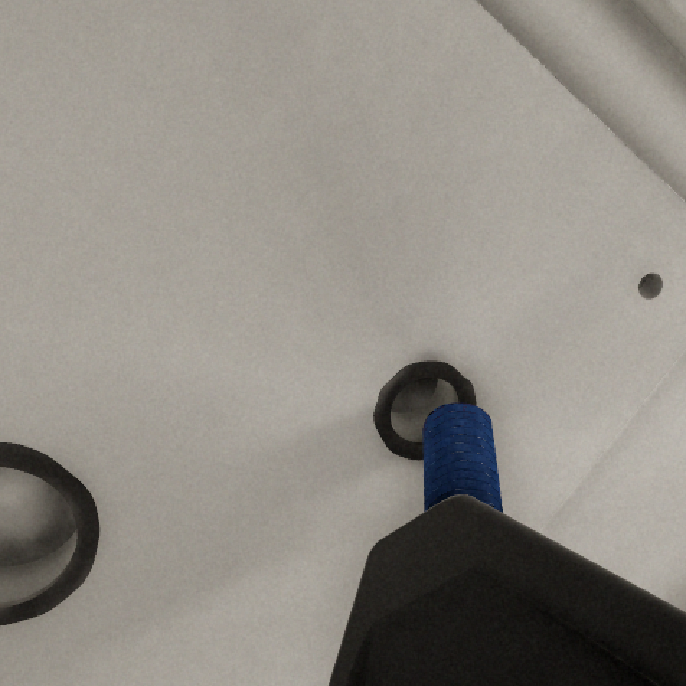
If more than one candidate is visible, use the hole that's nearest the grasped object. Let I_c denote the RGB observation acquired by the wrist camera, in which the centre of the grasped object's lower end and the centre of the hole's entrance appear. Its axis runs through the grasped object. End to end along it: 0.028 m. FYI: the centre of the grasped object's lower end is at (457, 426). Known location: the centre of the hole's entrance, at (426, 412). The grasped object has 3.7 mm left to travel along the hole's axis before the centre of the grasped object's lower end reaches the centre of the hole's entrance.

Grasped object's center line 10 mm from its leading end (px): (461, 488)
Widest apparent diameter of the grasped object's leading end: 69 px
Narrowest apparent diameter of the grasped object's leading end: 53 px
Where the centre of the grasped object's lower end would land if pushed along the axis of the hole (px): (447, 413)
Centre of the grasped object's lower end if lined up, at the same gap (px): (435, 424)
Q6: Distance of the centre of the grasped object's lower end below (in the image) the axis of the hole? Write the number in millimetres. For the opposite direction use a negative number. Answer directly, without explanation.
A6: 0.5
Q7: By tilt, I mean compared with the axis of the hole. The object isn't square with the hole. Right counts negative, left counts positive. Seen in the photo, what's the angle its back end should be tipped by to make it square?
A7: -14.4°
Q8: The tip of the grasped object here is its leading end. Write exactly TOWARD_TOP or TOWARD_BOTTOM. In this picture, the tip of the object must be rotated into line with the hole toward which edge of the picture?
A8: TOWARD_BOTTOM
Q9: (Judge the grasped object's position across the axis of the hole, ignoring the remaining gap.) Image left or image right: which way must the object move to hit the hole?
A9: Image left
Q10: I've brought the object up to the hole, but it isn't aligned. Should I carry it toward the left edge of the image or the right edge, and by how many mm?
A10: The left edge, 2.7 mm
